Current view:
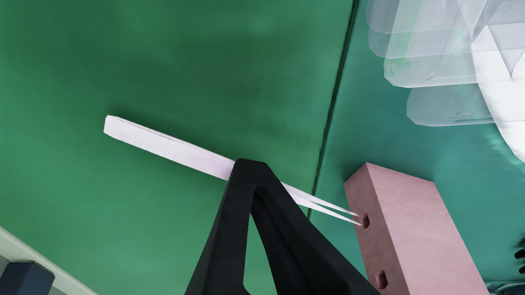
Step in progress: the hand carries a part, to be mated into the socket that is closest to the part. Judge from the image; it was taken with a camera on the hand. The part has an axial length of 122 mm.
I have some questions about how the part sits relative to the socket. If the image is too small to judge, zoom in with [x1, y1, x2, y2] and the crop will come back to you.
[290, 160, 390, 260]
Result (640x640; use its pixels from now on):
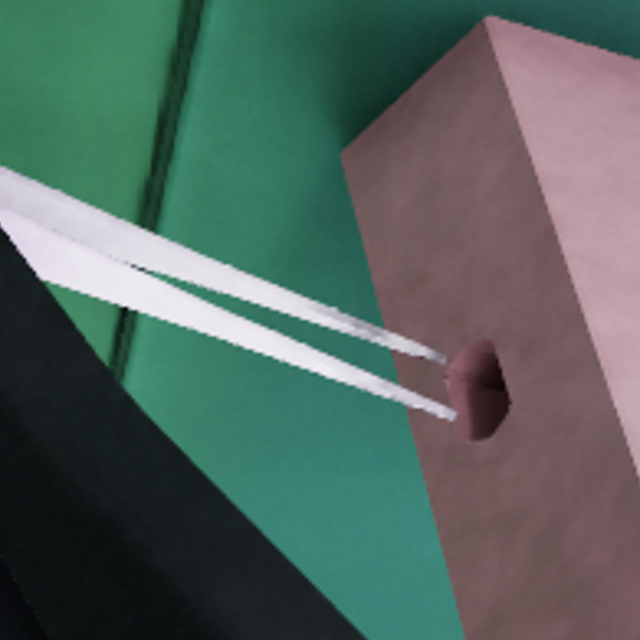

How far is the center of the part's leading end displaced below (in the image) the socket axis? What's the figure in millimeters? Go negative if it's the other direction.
0.1

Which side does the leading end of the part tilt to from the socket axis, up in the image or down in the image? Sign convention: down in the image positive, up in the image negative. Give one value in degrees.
7

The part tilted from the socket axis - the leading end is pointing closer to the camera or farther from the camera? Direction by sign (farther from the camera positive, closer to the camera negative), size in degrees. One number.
-4

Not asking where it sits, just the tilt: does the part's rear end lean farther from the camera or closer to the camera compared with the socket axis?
Farther

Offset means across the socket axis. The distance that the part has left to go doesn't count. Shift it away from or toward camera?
Toward

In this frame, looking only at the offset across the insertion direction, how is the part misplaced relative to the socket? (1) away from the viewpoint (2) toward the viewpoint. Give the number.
1
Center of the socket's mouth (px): (477, 391)
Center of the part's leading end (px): (447, 386)
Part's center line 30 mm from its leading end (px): (108, 258)
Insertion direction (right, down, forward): [0.91, 0.26, 0.32]
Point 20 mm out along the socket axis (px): (257, 341)
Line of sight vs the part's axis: 55 degrees
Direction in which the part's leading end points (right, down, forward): [0.90, 0.37, 0.24]
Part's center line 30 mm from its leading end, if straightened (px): (108, 310)
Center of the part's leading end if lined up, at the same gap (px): (453, 386)
